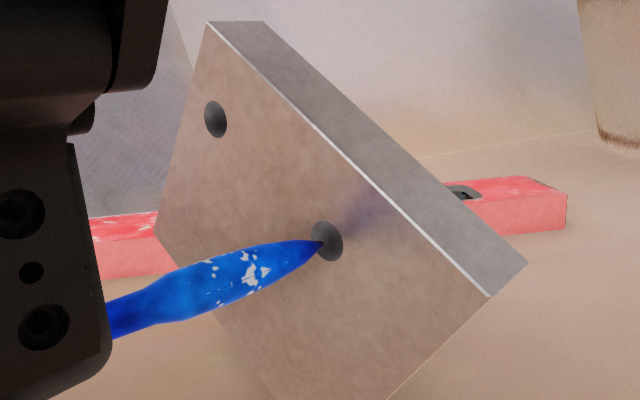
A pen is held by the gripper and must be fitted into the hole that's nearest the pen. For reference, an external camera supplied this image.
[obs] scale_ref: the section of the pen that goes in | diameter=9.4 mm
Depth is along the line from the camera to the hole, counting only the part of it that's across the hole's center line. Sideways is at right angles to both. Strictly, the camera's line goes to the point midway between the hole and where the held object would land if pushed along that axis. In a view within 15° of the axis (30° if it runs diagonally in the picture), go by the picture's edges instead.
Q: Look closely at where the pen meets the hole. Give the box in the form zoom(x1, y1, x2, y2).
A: zoom(210, 150, 380, 320)
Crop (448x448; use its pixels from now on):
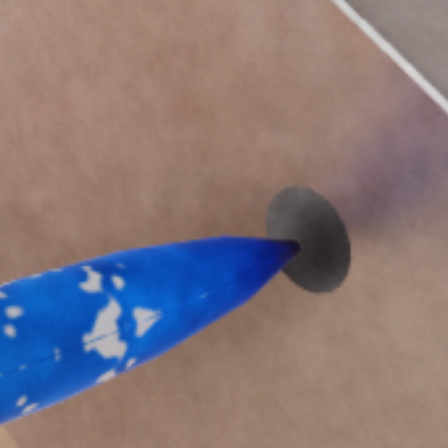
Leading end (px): (295, 246)
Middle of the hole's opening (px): (307, 240)
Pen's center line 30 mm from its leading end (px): (68, 328)
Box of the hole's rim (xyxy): [266, 186, 350, 293]
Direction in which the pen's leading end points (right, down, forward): [0.67, -0.18, 0.72]
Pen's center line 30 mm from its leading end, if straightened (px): (70, 354)
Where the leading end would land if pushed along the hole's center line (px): (308, 240)
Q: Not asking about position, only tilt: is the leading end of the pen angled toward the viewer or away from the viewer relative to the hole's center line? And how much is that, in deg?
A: Away, 3°
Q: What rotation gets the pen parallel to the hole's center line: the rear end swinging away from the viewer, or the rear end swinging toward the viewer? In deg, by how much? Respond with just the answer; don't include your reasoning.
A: Away, 3°
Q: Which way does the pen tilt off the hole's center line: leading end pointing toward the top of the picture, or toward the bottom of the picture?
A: Down
